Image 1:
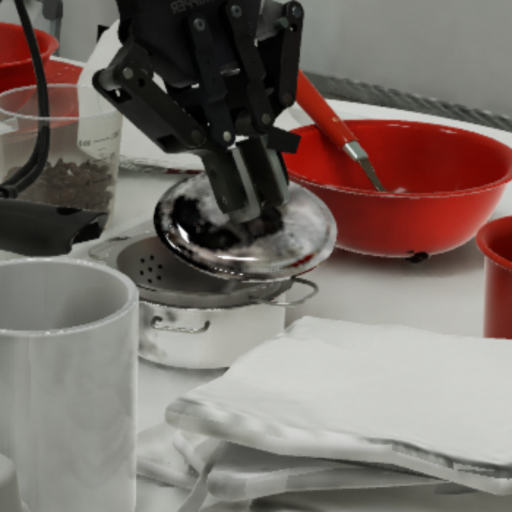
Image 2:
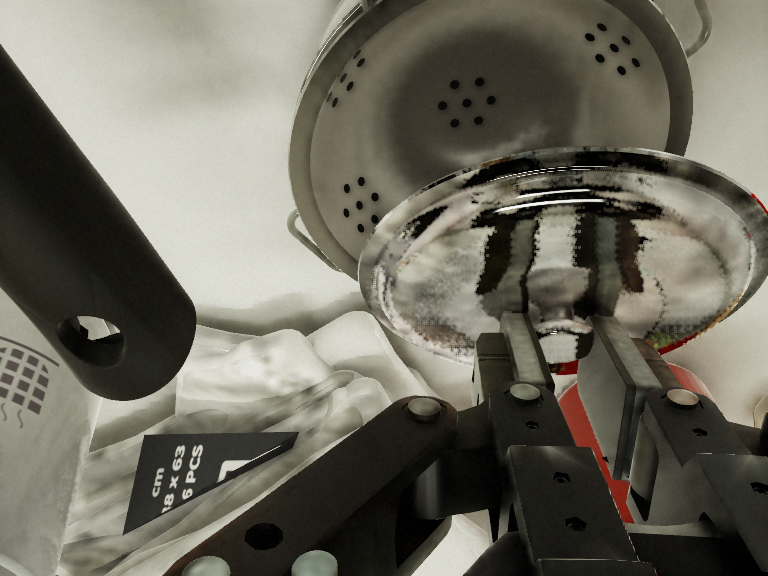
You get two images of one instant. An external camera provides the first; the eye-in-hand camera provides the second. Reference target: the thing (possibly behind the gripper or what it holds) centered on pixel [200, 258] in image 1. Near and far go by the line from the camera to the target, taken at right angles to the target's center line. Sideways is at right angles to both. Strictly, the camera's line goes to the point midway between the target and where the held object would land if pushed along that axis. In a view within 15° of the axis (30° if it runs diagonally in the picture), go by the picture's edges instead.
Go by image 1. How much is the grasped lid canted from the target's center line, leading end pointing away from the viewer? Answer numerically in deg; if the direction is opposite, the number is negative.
17

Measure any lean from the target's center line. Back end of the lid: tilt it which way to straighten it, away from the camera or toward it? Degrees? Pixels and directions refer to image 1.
Away from the camera, 17°

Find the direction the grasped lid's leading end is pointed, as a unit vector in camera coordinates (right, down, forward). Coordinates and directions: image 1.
[-0.11, 0.86, 0.49]

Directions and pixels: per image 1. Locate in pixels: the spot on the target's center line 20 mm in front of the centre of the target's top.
(201, 223)

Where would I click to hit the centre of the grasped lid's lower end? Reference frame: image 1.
(245, 224)

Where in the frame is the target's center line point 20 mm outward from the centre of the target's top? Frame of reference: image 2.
(508, 216)

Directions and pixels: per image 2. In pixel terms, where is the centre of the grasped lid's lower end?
(553, 282)

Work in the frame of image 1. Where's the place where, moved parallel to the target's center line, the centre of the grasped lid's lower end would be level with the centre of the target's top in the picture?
(244, 263)

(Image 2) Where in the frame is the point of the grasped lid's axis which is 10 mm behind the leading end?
(557, 317)

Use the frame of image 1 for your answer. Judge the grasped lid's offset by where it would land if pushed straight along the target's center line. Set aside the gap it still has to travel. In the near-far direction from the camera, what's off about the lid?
It's too near the camera.

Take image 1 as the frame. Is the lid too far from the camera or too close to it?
Too close to the camera, by 5.6 mm.

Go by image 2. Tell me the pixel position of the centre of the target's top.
(490, 167)

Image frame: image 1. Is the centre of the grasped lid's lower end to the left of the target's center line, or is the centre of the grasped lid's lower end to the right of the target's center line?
Right

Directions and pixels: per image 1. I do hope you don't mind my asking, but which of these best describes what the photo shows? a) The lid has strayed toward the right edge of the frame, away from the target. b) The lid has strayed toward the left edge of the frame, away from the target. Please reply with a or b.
a

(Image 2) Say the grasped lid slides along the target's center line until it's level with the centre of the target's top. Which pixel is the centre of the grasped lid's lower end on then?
(531, 226)

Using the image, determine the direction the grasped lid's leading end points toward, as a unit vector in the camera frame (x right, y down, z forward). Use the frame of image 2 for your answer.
[0.05, -0.85, 0.52]

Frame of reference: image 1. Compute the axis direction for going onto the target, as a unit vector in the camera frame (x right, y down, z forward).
[-0.03, 0.97, 0.23]

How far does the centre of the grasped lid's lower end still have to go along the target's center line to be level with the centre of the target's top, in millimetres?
22.1 mm

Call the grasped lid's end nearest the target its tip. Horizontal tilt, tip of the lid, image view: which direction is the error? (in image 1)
Left

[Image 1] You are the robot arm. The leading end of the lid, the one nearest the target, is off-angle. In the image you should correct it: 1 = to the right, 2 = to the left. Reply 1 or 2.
1
